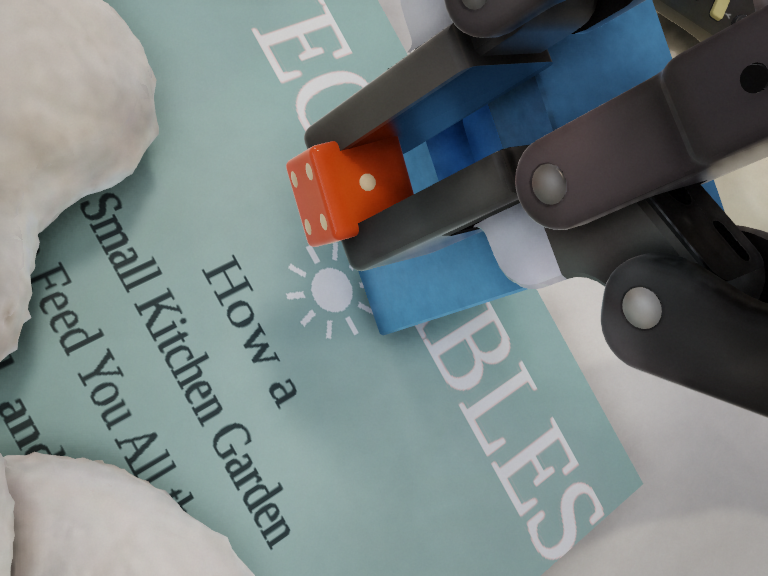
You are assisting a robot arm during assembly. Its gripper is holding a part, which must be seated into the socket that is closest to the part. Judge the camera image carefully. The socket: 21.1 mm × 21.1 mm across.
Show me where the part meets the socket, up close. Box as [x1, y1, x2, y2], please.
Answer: [290, 10, 600, 320]
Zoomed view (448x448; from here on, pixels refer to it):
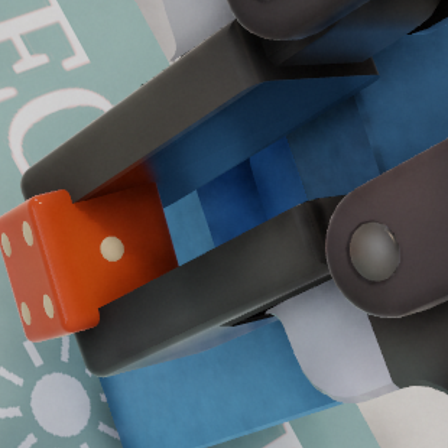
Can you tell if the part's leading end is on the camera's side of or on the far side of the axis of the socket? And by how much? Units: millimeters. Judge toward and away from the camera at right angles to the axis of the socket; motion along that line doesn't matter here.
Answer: 0.0 mm
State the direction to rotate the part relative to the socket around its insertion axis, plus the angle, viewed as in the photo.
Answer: counterclockwise, 7°
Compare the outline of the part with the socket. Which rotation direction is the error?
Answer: Clockwise
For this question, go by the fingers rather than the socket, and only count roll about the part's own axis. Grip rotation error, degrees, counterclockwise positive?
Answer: -9°
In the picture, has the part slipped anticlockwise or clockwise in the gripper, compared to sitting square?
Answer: clockwise
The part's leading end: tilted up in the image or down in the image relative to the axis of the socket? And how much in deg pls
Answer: 2° up
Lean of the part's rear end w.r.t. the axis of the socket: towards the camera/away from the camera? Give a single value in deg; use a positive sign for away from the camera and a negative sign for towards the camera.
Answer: 7
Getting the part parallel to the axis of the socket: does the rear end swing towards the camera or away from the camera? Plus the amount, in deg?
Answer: 7° towards
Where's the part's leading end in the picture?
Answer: [148, 242]
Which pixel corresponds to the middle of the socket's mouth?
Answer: [255, 215]
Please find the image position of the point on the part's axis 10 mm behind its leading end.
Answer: [70, 263]
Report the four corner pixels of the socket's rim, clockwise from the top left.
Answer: [187, 163], [275, 100], [332, 273], [238, 317]
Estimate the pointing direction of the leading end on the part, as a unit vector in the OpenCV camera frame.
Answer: [0.89, -0.28, 0.37]
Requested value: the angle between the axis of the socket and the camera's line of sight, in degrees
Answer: 54
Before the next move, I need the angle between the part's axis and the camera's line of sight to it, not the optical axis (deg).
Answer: 66
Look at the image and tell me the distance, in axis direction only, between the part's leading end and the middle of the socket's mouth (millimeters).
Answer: 15.7
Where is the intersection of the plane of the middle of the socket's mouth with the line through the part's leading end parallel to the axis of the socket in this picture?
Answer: [256, 218]
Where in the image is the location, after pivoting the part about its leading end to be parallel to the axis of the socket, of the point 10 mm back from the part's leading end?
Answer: [74, 259]
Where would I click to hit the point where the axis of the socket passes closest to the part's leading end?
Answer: [147, 239]
